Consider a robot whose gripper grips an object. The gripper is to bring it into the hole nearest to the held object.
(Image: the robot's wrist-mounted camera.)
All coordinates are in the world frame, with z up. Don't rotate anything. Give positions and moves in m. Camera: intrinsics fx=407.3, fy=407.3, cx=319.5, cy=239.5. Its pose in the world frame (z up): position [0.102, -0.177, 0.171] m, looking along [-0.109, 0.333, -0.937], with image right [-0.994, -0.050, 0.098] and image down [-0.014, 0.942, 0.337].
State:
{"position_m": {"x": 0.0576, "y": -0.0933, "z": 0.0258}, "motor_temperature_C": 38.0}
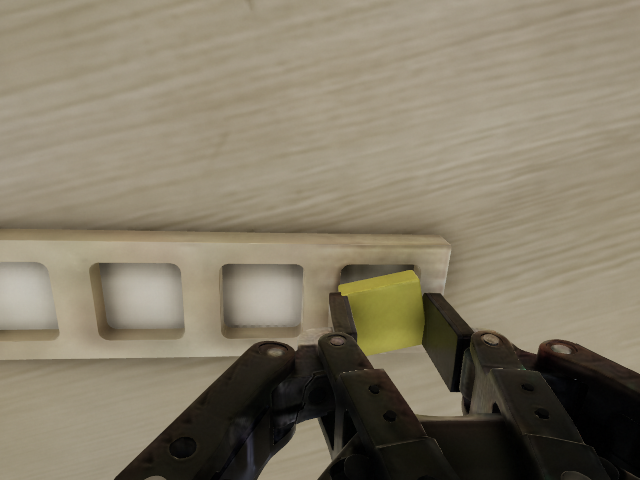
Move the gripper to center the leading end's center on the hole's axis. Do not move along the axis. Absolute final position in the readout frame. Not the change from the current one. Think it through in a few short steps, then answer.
Now at {"x": 0.0576, "y": -0.0933, "z": 0.0258}
Move by {"x": -0.0010, "y": 0.0013, "z": 0.0000}
x: 0.0576 - 0.0010 = 0.0566
y: -0.0933 + 0.0013 = -0.0920
z: 0.0258 + 0.0000 = 0.0258
=> {"x": 0.0566, "y": -0.0920, "z": 0.0258}
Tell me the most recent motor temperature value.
38.0 C
